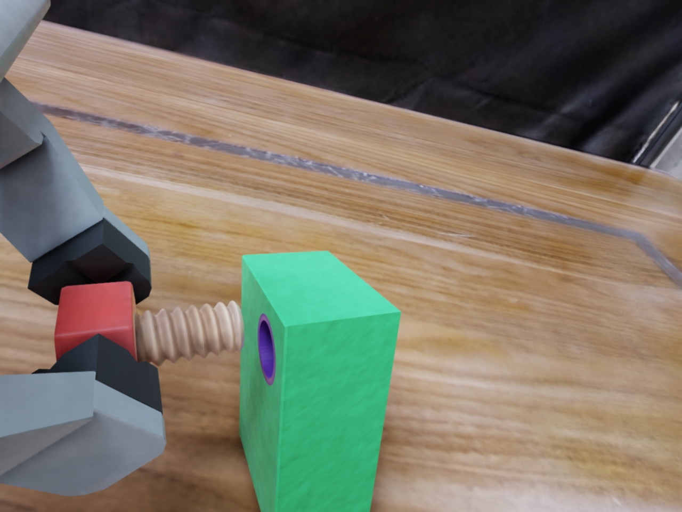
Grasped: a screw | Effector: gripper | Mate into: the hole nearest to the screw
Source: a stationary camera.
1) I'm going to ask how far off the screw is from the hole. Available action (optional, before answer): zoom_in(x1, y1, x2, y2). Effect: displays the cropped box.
zoom_in(20, 152, 380, 512)
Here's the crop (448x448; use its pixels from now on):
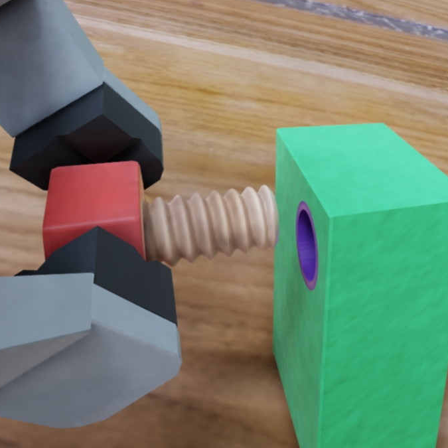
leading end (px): (273, 216)
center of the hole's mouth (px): (306, 245)
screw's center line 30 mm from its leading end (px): (85, 243)
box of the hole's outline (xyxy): [297, 209, 315, 281]
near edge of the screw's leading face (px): (279, 214)
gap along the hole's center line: 7 mm
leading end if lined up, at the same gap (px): (269, 250)
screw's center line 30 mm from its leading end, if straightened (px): (85, 239)
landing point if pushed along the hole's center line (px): (312, 212)
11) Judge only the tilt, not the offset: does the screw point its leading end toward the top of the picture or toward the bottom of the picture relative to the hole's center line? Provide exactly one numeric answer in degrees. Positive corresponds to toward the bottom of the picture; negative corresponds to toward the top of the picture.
-1
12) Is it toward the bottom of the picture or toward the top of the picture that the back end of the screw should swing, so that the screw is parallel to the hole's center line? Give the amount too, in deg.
up, 1 deg
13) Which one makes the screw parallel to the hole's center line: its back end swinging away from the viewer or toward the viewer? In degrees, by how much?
away, 1 deg
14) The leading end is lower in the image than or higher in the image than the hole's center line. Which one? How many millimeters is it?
higher, 6 mm
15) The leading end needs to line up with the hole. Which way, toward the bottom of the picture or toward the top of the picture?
down
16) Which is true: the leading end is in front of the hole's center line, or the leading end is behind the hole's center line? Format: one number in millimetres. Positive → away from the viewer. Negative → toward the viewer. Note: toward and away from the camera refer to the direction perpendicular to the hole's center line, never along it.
-8
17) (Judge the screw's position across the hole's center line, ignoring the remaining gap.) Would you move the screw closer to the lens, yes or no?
No
